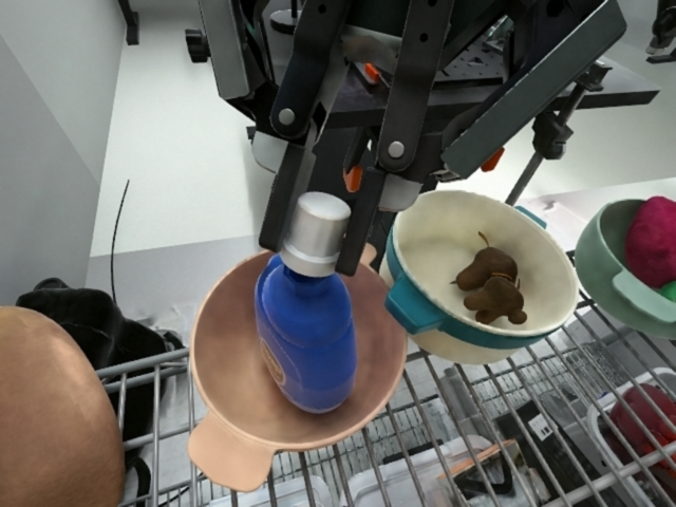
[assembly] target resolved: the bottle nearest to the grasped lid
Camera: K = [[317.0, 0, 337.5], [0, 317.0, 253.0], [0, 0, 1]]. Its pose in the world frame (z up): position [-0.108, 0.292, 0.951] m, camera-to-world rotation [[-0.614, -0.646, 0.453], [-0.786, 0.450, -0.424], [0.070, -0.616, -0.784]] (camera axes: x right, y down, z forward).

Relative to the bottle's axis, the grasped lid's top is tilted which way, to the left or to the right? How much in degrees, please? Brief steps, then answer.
Bottom at (310, 256)
20 mm back along its center line: (322, 213)
If it were straight, that would be at (310, 221)
The difference has a component of 12.6 px to the right
At about 2.86 px/mm, that's 12.6 / 2.86 = 4.4 mm
Its top leans asin(4.4 / 20) = 13° that way, so its bottom points to the left
=> 13 degrees right
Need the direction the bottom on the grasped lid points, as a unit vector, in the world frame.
[-0.10, 0.33, -0.94]
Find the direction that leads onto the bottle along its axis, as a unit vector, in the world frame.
[0.00, 0.00, -1.00]
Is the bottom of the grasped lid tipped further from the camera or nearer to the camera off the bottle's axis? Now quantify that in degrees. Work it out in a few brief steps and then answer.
Bottom at (310, 256)
20 mm back along its center line: (322, 213)
If it were straight, that would be at (310, 221)
The difference has a component of 11.1 px further from the camera
At about 2.05 px/mm, that's 11.1 / 2.05 = 5.4 mm
Its top leans asin(5.4 / 20) = 16° that way, so its bottom points nearer to the camera
=> 16 degrees nearer
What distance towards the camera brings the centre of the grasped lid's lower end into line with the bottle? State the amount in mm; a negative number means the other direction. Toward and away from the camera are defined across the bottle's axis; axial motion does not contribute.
-0.8
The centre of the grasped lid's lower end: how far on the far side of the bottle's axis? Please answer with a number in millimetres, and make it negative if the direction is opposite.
-0.8
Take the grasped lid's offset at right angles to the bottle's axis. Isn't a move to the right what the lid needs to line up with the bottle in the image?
No
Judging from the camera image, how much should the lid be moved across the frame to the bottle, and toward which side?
1.5 mm toward the left
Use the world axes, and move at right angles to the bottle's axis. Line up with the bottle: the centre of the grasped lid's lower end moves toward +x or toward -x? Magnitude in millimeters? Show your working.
Move to the right ≈ -1.5 mm, along [-0.57, -0.82, 0.00]
Move further from the camera ≈ 0.8 mm, along [0.82, -0.57, 0.00]
x: -1.5 × -0.57 + 0.8 × 0.82 = 1.5 mm
=> 1.5 mm +x
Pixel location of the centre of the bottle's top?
(306, 266)
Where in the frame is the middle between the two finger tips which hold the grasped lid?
(309, 258)
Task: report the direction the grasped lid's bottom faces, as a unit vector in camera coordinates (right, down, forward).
[-0.27, 0.79, 0.55]
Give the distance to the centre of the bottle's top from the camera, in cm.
13.2 cm
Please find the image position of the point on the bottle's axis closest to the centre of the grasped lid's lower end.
(306, 255)
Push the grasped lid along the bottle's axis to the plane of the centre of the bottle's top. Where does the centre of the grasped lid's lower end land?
(310, 268)
